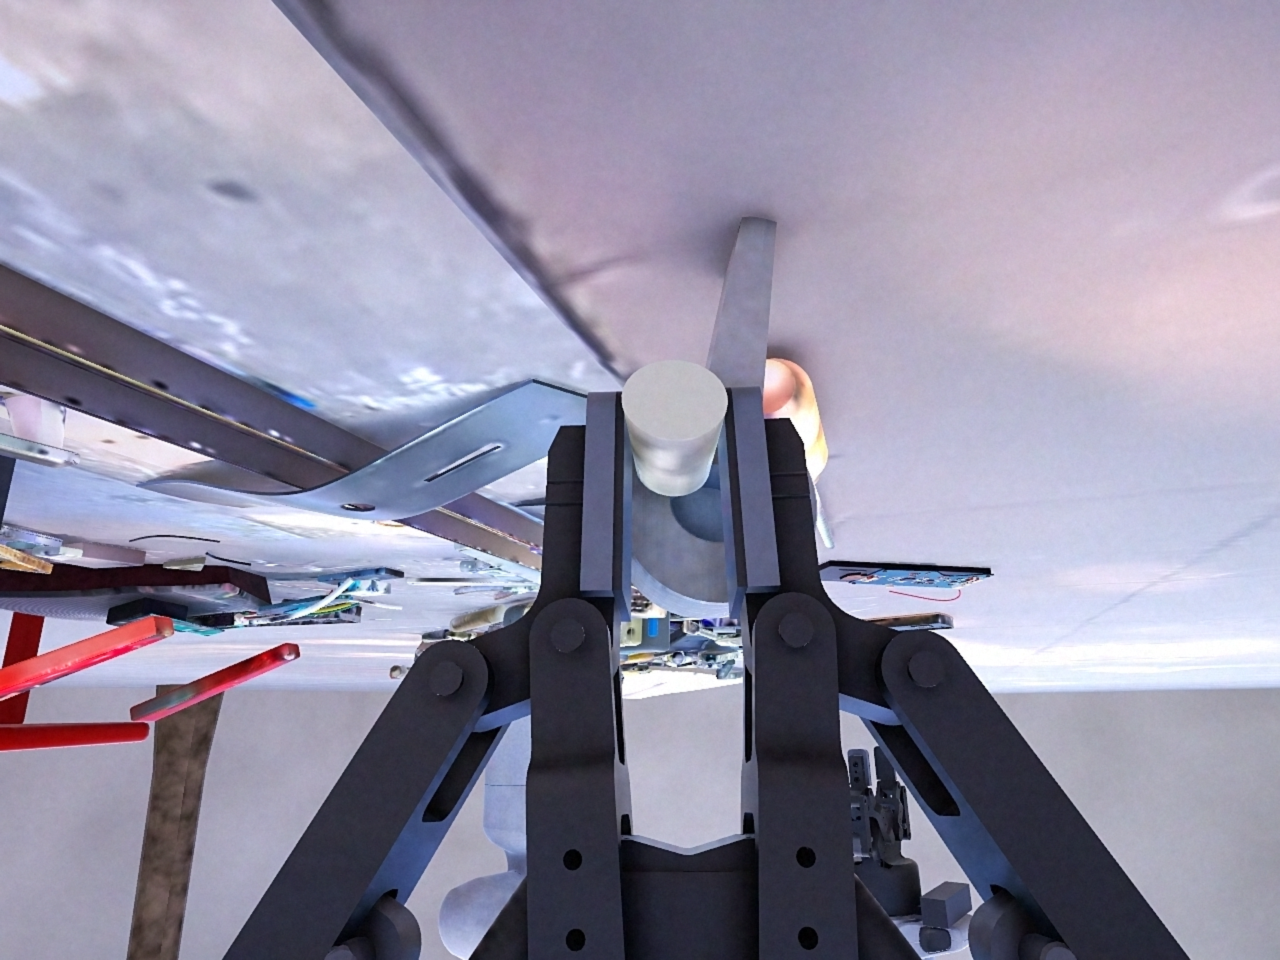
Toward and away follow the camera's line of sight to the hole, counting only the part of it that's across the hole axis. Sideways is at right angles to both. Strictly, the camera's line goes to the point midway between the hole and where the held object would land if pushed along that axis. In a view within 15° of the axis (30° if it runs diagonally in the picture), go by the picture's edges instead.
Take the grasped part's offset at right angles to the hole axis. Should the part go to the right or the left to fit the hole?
It should go to the right.

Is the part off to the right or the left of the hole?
It's off to the left.

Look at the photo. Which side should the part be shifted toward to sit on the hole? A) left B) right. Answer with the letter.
B

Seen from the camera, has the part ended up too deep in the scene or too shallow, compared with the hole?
Too deep

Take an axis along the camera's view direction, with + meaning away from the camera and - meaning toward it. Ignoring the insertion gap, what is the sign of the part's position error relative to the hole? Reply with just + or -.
+

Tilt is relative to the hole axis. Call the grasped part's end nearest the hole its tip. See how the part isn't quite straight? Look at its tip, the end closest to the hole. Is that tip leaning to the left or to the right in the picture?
Right

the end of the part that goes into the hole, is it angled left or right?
right

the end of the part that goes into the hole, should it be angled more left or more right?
left
